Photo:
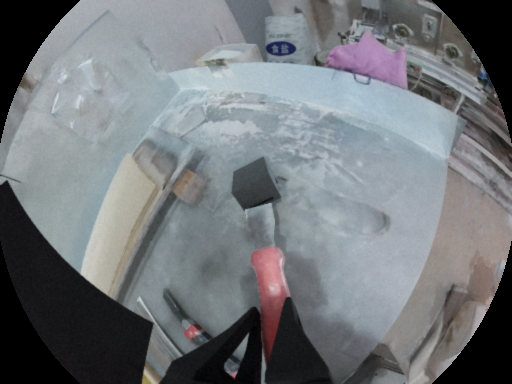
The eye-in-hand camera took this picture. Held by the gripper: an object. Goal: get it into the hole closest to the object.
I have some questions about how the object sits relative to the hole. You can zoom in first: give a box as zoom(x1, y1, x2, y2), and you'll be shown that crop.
zoom(180, 170, 350, 340)
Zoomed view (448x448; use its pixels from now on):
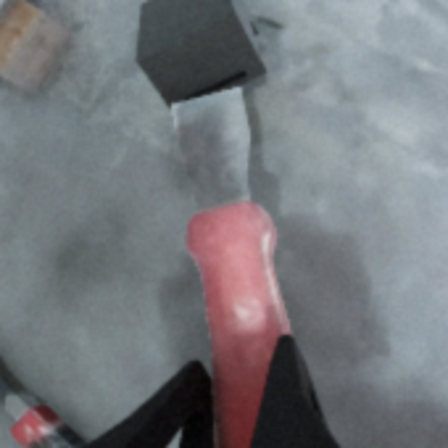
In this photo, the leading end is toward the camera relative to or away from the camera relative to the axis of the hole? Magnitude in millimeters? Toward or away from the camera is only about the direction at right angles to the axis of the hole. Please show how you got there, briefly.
Leading end at [205, 96], hole at [213, 87]
Gap along the axis ≈ 14.1 mm
Pushed straight in, it lands at [203, 77]
Its miss has a component of 12.0 px toward the camera
Scale that way ≈ 1.88 px/mm
Offset = 12.0 / 1.88 = 6.4 mm
Answer: 6.4 mm toward
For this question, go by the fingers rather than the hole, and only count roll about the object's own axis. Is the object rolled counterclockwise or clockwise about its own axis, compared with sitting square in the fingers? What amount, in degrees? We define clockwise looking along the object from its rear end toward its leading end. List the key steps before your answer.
Across its leading end, its midline runs from [172, 105] to [239, 86]
Square in the fingers, that would run from [174, 108] to [237, 82]
So it's rolled about 9° clockwise
Answer: 9° clockwise
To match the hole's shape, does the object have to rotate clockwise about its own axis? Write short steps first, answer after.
Across its leading end, its midline runs from [172, 105] to [239, 86]
Matched to the hole, that would run from [174, 109] to [237, 82]
So it's rolled about 11° clockwise
Answer: no
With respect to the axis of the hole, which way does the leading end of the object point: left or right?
left
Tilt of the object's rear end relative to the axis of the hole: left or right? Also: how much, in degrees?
2° right
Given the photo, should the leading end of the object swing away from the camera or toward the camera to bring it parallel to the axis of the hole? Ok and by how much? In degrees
10° away
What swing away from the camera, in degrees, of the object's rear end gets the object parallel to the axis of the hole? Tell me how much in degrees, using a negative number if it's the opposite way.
-10
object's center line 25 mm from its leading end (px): [214, 142]
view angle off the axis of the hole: 35°
